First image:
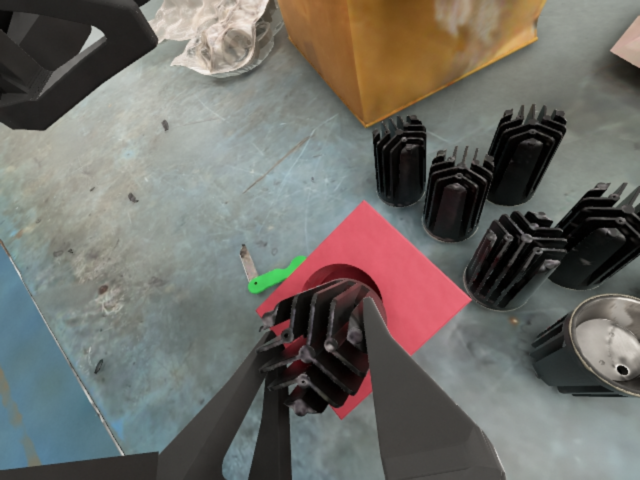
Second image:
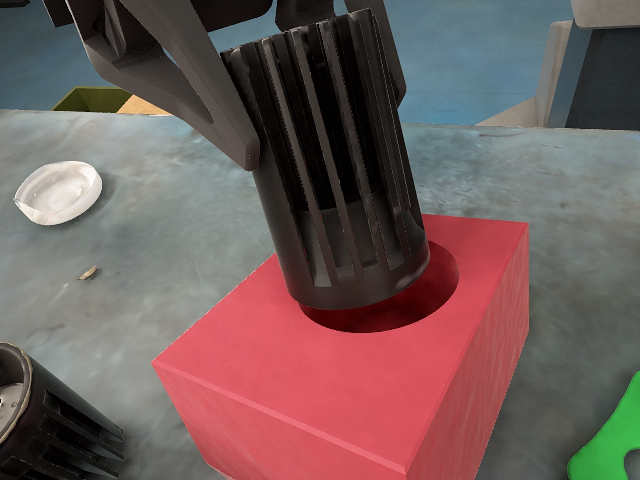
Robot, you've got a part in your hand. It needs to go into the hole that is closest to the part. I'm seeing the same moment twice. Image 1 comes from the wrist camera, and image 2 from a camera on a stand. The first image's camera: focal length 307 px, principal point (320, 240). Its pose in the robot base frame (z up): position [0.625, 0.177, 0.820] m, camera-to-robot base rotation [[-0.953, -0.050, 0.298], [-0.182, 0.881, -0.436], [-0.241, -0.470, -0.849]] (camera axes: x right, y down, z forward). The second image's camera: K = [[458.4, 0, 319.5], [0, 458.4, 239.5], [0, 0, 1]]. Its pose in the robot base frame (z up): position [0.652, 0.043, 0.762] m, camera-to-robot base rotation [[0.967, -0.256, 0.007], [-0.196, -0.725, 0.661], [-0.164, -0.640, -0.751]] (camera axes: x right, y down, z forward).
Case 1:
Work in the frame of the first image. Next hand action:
Tilt the part's rear end 3° toward the top of the picture, pivoting on its leading end. Shift the part 3.9 mm left and 7.3 mm toward the top of the picture. Then push it straight in.
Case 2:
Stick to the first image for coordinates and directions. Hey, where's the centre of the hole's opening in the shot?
(339, 306)
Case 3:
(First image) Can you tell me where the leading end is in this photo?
(345, 319)
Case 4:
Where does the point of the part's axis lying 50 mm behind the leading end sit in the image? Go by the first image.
(324, 338)
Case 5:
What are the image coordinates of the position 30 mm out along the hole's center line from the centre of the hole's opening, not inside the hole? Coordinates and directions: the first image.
(326, 310)
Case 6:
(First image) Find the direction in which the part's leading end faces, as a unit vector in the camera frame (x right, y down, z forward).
[0.27, 0.08, 0.96]
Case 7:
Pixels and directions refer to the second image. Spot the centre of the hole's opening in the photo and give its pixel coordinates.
(375, 277)
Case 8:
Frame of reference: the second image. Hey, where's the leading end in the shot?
(356, 265)
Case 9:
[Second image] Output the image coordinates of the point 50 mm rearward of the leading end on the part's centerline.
(318, 121)
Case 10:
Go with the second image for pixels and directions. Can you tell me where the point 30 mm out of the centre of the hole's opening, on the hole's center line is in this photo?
(358, 195)
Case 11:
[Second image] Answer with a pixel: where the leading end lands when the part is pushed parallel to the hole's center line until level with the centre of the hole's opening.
(357, 269)
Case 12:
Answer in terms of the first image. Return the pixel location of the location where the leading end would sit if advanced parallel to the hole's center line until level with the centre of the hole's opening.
(345, 319)
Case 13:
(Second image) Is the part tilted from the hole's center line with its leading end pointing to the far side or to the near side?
Near side
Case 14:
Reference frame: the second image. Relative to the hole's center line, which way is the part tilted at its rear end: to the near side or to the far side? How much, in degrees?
Far side, 3°
